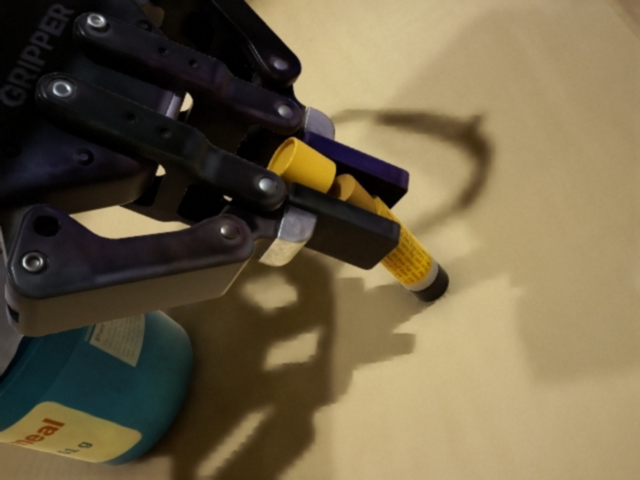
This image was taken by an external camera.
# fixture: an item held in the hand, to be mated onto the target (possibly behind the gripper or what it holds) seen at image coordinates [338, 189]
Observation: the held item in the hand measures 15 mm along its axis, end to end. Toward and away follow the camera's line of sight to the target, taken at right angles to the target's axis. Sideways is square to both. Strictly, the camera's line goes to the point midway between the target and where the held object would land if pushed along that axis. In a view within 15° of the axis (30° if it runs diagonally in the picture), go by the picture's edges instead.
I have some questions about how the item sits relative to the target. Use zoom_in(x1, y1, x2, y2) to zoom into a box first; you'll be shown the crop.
zoom_in(270, 130, 380, 240)
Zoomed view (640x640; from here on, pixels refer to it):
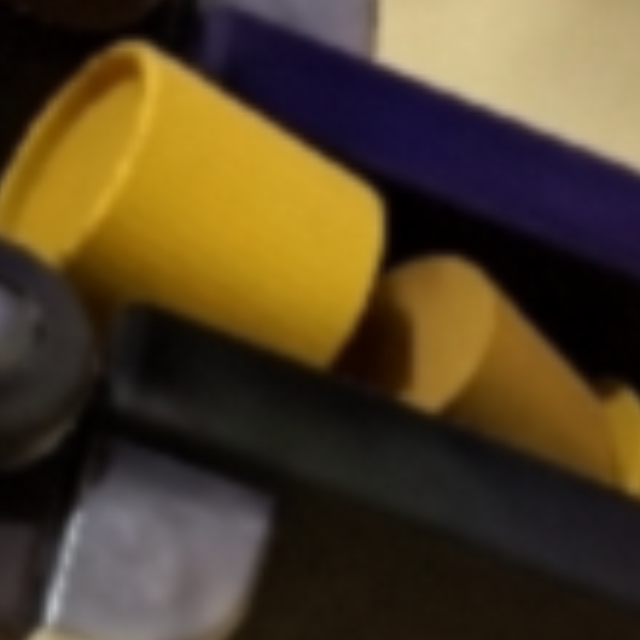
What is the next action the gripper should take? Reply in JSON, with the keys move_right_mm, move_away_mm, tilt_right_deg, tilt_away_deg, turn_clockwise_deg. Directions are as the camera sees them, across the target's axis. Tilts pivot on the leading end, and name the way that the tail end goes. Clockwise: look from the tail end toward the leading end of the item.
{"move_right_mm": 2.7, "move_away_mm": -2.1, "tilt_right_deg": 13, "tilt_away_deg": -14, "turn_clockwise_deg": 0}
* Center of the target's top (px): (401, 347)
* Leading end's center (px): (296, 314)
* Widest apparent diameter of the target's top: 219 px
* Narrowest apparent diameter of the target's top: 140 px
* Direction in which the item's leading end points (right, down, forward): [0.78, 0.44, 0.44]
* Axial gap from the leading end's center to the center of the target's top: 0.0049 m
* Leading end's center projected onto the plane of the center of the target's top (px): (346, 364)
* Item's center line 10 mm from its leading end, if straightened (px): (187, 204)
